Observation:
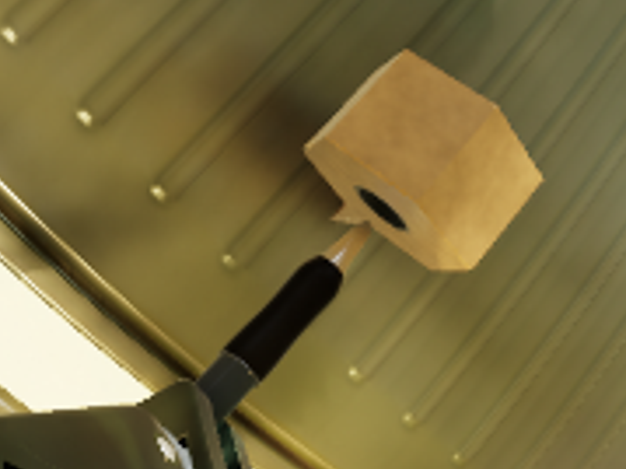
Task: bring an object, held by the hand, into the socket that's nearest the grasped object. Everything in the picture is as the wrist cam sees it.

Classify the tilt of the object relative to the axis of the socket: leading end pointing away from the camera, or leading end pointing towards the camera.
Away
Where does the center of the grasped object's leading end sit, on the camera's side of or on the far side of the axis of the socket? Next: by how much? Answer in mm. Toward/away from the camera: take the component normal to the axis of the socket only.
Hard to tell from this view: somewhere between 11.0 mm to the camera's side and 5.0 mm to the far side. A closer look or another angle would help.
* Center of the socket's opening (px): [381, 209]
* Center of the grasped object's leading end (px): [368, 224]
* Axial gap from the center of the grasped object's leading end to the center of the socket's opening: 4.2 mm
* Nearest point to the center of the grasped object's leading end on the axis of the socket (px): [370, 222]
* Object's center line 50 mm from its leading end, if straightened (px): [224, 382]
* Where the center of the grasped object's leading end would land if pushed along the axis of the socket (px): [379, 211]
